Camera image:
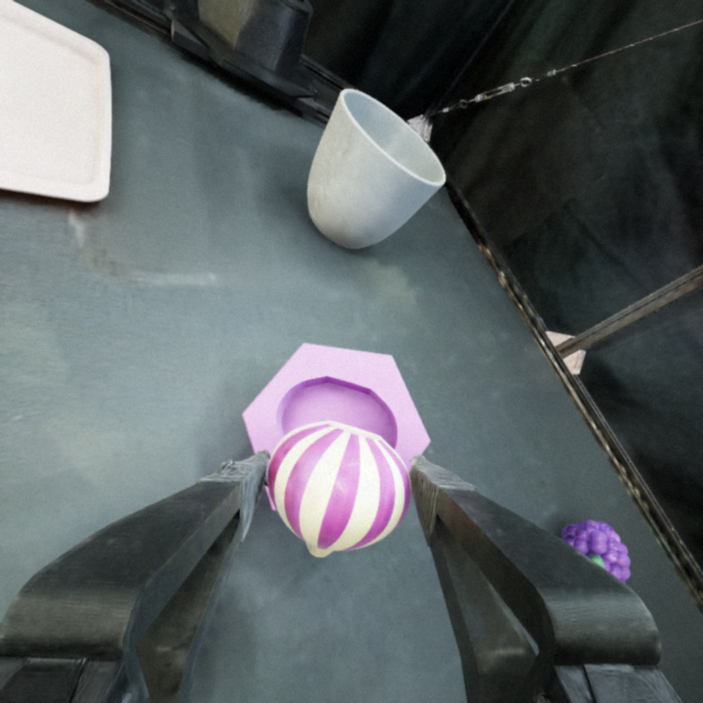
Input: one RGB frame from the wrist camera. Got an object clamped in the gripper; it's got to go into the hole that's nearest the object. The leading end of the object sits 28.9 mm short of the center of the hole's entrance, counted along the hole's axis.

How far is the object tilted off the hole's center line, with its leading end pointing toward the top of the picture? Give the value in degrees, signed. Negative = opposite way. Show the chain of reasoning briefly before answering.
Leading end at (338, 480)
30 mm back along its center line: (340, 507)
If it were straight, that would be at (337, 487)
The difference has a component of 19.7 px toward the bottom of the picture
At about 3.42 px/mm, that's 19.7 / 3.42 = 5.8 mm
Its tail end leans asin(5.8 / 30) = 11° that way, so its leading end points toward the top of the picture
=> +11

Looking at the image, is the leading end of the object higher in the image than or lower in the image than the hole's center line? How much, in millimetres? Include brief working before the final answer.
Leading end at (338, 480), hole at (335, 427)
Gap along the axis ≈ 28.9 mm
Pushed straight in, it lands at (339, 475)
Its miss has a component of 47.4 px toward the bottom of the picture
Scale that way ≈ 2.12 px/mm
Offset = 47.4 / 2.12 = 22.4 mm
=> lower, 22.4 mm

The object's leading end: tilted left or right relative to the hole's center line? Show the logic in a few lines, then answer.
Leading end at (338, 480)
30 mm back along its center line: (340, 507)
If it were straight, that would be at (337, 487)
The difference has a component of 3.6 px right
At about 3.17 px/mm, that's 3.6 / 3.17 = 1.1 mm
Its tail end leans asin(1.1 / 30) = 2° that way, so its leading end points left
=> left
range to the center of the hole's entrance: 17.6 cm
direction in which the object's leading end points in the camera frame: [-0.06, 0.09, 0.99]
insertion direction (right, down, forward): [-0.03, 0.28, 0.96]
